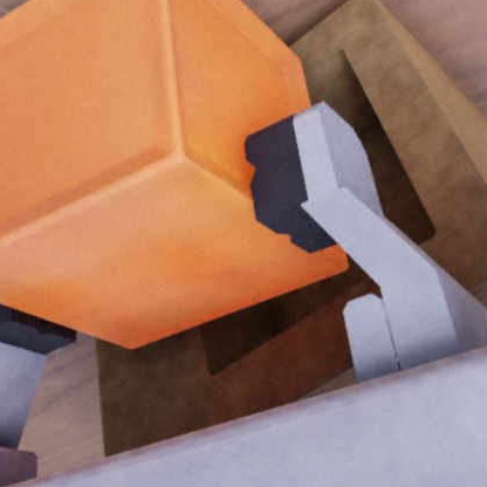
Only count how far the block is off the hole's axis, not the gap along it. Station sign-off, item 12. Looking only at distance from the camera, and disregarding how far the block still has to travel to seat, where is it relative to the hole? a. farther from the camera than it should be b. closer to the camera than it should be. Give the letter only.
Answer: a
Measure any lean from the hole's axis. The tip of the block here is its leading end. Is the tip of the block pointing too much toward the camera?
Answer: No
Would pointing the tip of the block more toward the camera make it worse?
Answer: No
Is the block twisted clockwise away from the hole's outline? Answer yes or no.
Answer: Yes
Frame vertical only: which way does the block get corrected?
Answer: Toward the top
